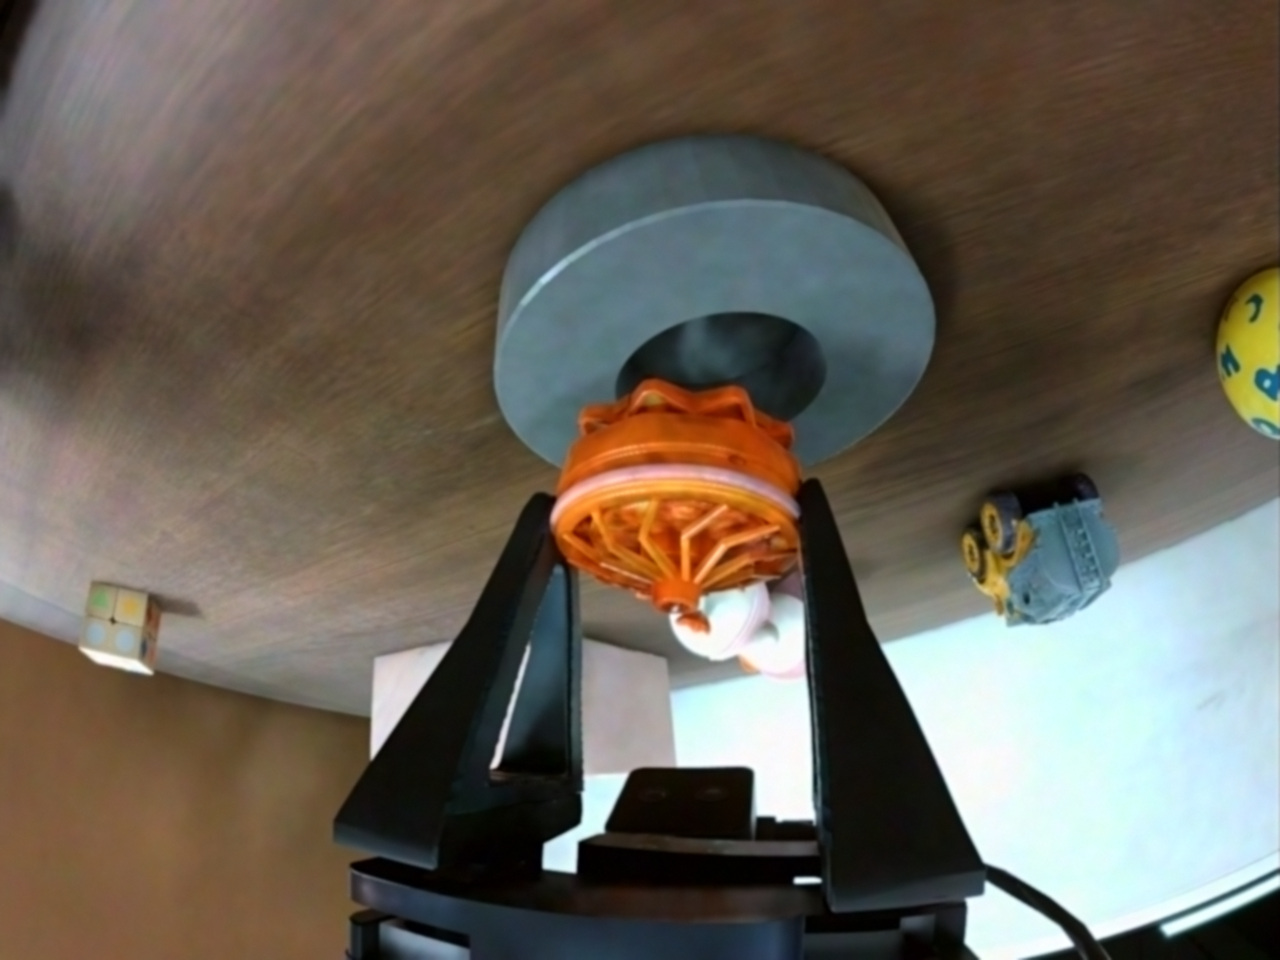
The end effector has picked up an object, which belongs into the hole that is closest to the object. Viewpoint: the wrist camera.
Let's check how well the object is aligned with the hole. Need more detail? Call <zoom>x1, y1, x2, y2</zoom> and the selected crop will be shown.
<zoom>350, 200, 960, 810</zoom>
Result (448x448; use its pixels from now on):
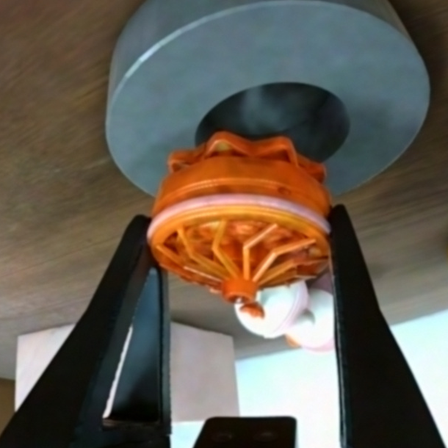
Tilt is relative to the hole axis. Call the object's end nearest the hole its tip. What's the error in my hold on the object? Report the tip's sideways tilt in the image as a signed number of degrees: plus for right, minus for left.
8°
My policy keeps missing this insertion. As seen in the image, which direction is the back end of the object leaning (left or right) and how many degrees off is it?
Left, 8 degrees
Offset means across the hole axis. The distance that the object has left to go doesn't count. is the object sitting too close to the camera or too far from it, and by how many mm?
too close to the camera, 6 mm
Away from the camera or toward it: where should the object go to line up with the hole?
Away from it
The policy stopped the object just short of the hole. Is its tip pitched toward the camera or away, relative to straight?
Its tip is pitched away from the camera.
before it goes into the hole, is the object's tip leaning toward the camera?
no
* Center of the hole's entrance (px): (273, 137)
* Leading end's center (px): (244, 183)
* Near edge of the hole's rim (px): (266, 83)
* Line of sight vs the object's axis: 56°
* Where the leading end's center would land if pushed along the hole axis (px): (236, 132)
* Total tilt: 9°
